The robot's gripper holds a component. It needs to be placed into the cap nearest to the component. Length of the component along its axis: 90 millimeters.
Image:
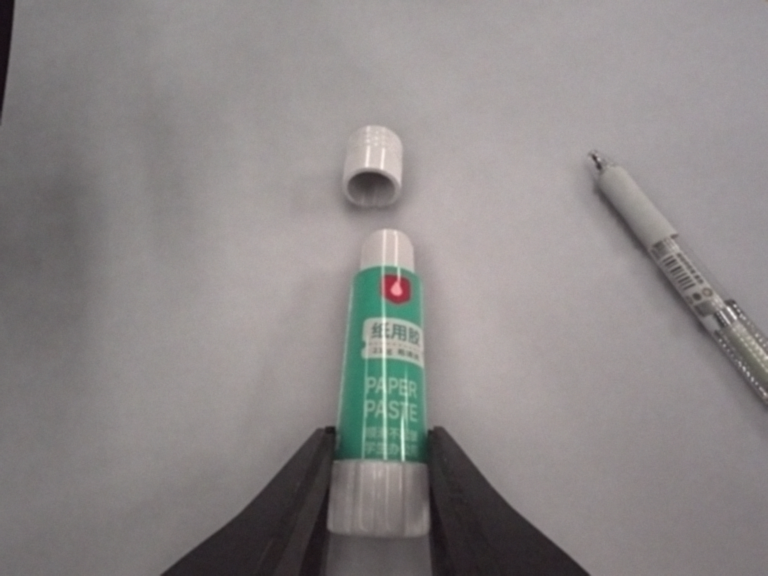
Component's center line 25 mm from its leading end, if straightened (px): x=384, y=303

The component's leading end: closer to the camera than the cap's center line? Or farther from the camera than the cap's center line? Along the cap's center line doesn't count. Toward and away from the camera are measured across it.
Closer

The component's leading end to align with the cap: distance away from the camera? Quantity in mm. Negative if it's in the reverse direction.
2.6
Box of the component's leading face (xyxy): [365, 228, 410, 258]
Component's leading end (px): x=388, y=244

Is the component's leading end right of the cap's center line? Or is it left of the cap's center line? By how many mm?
8.5 mm right

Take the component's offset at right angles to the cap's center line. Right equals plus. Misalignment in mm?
8.5 mm
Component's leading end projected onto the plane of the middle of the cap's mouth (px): x=391, y=187
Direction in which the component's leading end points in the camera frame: [0.03, -0.85, 0.53]
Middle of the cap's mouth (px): x=371, y=189

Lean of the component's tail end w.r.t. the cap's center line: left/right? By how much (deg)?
1° right
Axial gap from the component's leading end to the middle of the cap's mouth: 29.1 mm
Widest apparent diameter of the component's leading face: 45 px
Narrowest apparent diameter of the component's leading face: 29 px
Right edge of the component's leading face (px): x=410, y=245

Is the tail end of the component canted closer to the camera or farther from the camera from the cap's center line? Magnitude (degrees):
6° closer
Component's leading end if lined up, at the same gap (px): x=366, y=246
